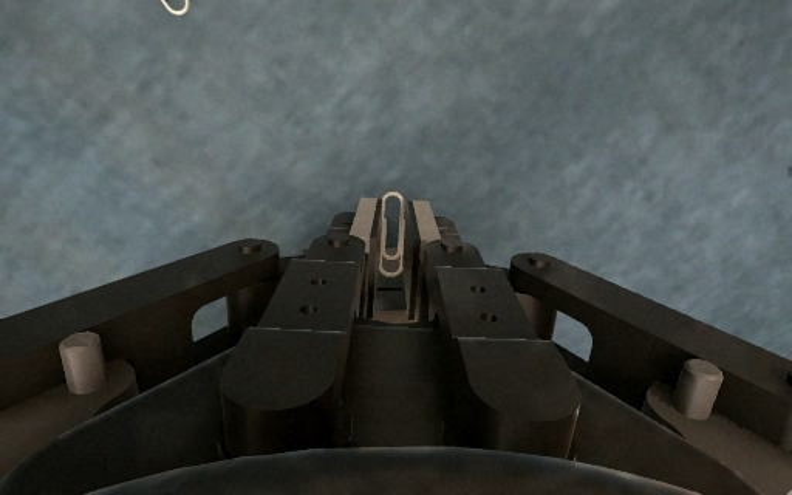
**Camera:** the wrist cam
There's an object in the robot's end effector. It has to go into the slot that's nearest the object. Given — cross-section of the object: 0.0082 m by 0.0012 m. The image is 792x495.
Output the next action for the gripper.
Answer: Roll the object 11° counterclockwise, as seen from its tail end. Shift the object 4.0 mm towards the camera. Then slide it straight in.
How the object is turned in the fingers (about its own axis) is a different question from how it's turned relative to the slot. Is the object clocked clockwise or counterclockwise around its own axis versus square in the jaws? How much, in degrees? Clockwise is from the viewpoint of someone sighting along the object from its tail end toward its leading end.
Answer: Unclear from this view: somewhere between 23° clockwise and 6° counterclockwise. A closer look or another angle would help.
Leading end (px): (390, 276)
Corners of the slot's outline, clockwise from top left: (374, 288), (402, 287), (403, 290), (375, 291)
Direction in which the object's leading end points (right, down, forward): [-0.06, 0.93, 0.37]
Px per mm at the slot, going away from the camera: 1.4
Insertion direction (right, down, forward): [-0.05, 0.92, 0.38]
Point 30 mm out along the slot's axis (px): (394, 199)
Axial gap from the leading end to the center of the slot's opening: 2.7 mm
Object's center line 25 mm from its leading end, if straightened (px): (394, 203)
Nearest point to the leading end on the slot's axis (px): (389, 281)
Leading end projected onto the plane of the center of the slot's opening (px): (389, 283)
